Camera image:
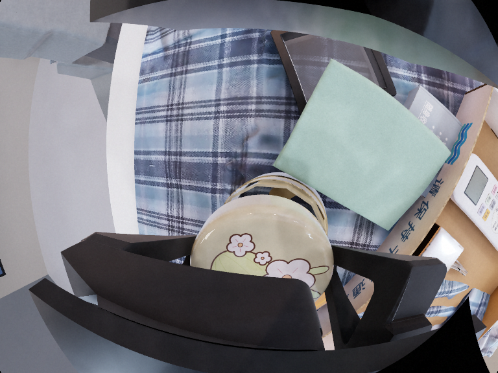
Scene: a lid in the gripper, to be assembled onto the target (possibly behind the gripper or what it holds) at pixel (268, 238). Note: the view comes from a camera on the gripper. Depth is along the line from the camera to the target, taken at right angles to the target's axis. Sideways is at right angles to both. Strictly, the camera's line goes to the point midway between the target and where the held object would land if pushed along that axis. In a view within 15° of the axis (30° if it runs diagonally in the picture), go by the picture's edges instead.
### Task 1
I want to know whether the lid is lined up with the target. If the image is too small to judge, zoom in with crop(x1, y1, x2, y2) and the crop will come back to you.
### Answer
crop(120, 110, 360, 350)
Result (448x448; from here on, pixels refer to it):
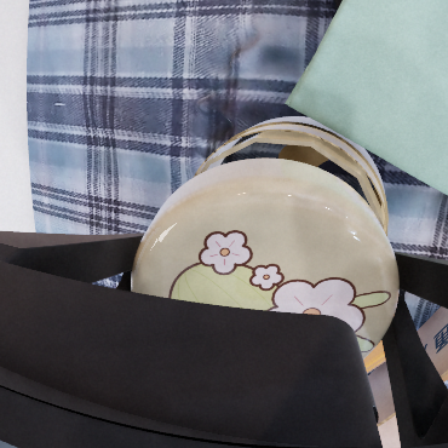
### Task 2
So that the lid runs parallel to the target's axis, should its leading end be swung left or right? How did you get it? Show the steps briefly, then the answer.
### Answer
Leading end at (265, 275)
10 mm back along its center line: (264, 295)
If it were straight, that would be at (257, 292)
The difference has a component of 8.3 px right
At about 3.54 px/mm, that's 8.3 / 3.54 = 2.3 mm
Its back end leans asin(2.3 / 10) = 13° that way, so its leading end points left
=> Right
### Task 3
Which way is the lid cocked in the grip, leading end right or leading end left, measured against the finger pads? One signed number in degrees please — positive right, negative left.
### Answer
0
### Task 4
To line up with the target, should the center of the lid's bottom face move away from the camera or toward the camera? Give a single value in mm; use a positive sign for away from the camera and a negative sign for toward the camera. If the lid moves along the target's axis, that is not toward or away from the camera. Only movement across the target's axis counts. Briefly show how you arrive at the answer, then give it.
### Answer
Leading end at (265, 275), target at (277, 240)
Gap along the axis ≈ 13.0 mm
Pushed straight on, it lands at (274, 257)
Its miss has a component of 16.1 px away from the camera
Scale that way ≈ 2.68 px/mm
Offset = 16.1 / 2.68 = 6.0 mm
=> -6.0
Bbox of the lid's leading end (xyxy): [144, 158, 386, 359]
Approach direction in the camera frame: [0.29, -0.17, 0.94]
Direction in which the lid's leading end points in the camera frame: [0.07, -0.27, 0.96]
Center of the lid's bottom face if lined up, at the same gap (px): (268, 258)
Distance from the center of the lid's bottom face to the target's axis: 6.2 mm
